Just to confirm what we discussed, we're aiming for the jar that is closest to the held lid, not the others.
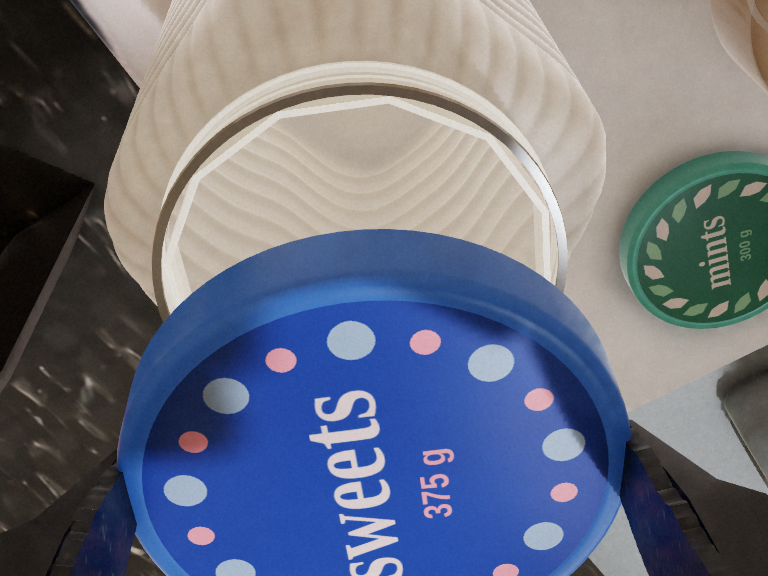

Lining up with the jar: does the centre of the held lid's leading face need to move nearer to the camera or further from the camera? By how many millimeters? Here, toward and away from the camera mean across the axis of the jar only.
nearer, 11.6 mm
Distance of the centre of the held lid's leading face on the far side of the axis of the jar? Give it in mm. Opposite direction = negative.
11.6
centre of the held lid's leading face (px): x=374, y=439
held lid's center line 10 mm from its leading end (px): x=377, y=479
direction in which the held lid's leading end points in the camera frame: [-0.05, -0.55, 0.83]
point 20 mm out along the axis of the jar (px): x=366, y=340
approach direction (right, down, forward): [-0.06, -0.54, 0.84]
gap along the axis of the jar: 34.7 mm
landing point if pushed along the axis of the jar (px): x=366, y=328
